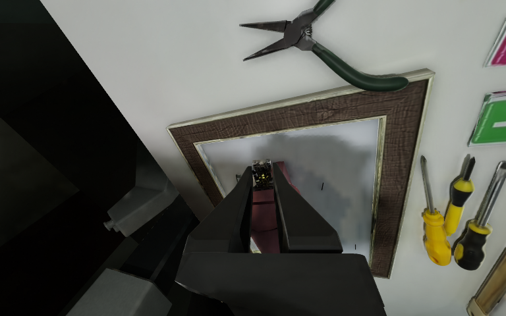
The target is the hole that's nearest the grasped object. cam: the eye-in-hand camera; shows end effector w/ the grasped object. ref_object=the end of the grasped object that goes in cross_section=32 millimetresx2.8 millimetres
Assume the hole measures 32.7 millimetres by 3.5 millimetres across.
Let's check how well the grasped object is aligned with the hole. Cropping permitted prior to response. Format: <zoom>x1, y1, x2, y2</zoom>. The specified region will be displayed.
<zoom>220, 130, 320, 230</zoom>
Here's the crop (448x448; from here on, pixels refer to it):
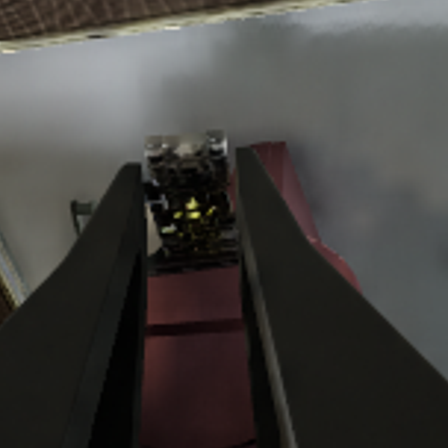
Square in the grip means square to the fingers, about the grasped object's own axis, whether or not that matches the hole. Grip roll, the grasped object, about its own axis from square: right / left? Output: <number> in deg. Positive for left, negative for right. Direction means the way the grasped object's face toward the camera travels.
-1
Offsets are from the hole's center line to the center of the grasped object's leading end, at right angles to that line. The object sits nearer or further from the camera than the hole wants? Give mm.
Further, 4.3 mm.
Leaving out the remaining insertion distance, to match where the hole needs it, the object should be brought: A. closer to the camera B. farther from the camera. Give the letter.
A
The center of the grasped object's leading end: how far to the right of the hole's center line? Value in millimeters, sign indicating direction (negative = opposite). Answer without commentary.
3.8
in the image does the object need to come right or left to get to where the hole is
left
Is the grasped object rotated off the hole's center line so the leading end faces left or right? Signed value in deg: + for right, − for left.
-3
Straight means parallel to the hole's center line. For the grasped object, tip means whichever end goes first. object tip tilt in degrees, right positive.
-3
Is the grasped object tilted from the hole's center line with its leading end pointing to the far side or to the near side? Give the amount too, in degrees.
far side, 17 degrees
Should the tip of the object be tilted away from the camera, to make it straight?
No
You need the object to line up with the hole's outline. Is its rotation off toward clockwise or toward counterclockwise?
It's off toward counterclockwise.
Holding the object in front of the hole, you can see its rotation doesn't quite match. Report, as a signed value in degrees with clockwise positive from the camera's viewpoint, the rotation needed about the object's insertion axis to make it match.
+10 degrees
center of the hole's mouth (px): [218, 326]
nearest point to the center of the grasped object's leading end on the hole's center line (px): [198, 285]
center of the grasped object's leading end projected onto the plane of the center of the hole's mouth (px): [229, 305]
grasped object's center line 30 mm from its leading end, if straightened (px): [156, 145]
